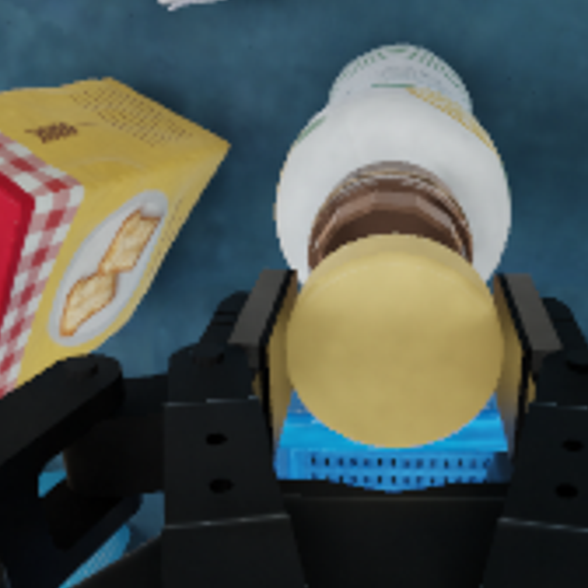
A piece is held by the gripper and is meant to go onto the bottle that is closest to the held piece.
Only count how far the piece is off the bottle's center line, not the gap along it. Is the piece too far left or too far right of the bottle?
right
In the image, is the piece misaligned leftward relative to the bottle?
No
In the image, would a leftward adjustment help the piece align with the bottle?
Yes
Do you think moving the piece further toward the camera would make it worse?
No
